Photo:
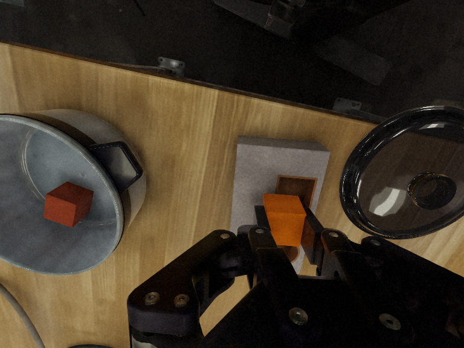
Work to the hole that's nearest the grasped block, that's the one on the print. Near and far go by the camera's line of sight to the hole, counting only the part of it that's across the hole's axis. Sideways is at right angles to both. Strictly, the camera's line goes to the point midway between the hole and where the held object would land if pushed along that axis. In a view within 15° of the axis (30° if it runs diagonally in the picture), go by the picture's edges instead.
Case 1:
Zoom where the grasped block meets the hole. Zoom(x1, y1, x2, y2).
zoom(220, 120, 360, 260)
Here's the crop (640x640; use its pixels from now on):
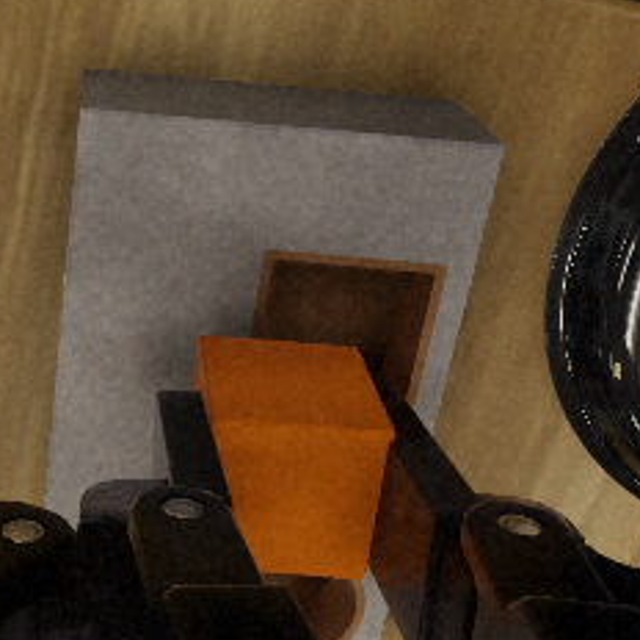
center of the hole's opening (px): (339, 339)
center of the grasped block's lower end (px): (267, 409)
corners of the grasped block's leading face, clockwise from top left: (198, 333), (357, 345), (332, 481), (181, 469)
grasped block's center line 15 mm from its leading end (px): (280, 459)
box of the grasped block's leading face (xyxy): [181, 333, 357, 481]
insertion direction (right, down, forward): [0.04, -0.39, 0.92]
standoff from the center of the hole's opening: 9.7 mm
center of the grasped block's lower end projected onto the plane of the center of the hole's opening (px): (259, 379)
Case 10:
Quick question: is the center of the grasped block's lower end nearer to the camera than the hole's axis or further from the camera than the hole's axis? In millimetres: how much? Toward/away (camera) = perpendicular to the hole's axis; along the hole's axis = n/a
further, 3.0 mm
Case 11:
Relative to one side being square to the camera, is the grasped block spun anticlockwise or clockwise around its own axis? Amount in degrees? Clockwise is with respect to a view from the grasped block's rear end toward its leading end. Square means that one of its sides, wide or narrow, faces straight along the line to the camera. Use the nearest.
clockwise, 20°
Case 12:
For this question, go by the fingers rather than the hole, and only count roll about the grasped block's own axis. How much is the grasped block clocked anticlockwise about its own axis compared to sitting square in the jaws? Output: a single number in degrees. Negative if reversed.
-2
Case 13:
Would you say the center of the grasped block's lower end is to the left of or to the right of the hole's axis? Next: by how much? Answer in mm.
left, 15.3 mm
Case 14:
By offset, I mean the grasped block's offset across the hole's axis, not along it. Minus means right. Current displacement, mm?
15.3 mm
